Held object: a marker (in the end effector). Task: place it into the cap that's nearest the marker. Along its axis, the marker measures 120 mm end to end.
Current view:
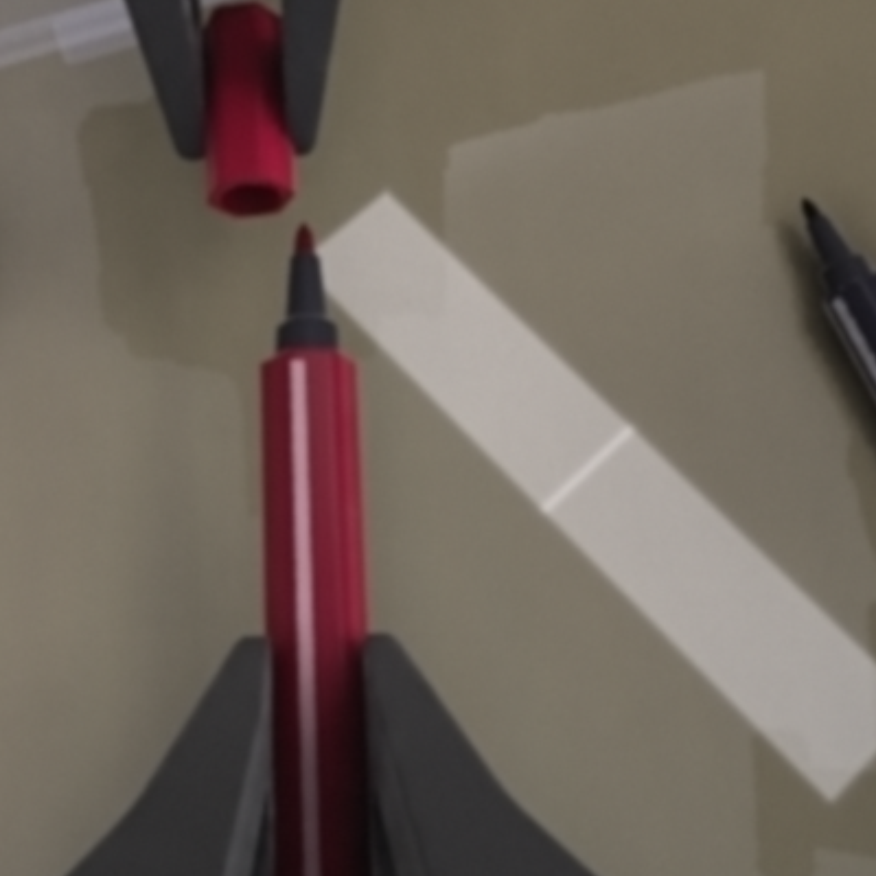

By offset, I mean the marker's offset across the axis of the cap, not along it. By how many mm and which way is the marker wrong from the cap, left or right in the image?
6.4 mm right
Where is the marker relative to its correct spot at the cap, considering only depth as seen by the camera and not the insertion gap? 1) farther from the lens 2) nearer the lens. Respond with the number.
2
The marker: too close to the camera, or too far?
Too close
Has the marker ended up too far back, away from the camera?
No
